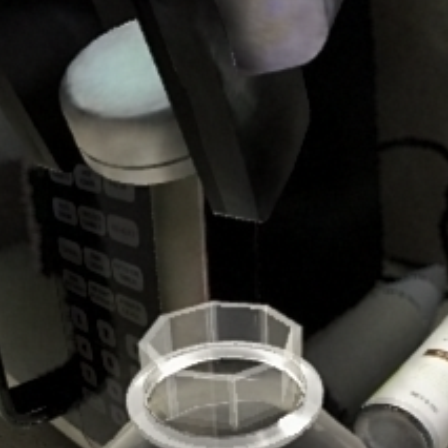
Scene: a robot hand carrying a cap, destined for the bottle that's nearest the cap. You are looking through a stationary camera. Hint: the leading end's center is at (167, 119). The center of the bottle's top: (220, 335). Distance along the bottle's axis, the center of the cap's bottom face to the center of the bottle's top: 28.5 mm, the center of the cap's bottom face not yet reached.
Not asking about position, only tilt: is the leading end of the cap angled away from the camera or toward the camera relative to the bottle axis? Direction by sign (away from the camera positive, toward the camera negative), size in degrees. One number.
30

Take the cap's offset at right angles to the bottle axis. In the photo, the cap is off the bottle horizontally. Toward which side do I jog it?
The right side

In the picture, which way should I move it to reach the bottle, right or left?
right

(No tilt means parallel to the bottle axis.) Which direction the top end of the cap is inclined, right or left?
It is inclined to the left.

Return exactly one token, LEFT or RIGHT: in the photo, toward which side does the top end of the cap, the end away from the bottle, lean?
LEFT

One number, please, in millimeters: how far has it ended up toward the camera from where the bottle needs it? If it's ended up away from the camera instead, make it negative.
-17.1 mm

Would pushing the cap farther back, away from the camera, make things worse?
Yes

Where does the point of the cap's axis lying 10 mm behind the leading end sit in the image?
(148, 67)

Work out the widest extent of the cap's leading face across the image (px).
182 px

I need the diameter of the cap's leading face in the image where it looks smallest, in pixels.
110 px

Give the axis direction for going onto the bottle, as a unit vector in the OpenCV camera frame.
[0.05, 0.99, 0.15]

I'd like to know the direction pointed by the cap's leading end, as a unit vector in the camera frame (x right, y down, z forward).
[0.22, 0.75, 0.63]

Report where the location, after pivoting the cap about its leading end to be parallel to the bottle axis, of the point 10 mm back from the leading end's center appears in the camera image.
(163, 54)

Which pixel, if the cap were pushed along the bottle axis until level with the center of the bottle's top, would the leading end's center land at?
(179, 287)
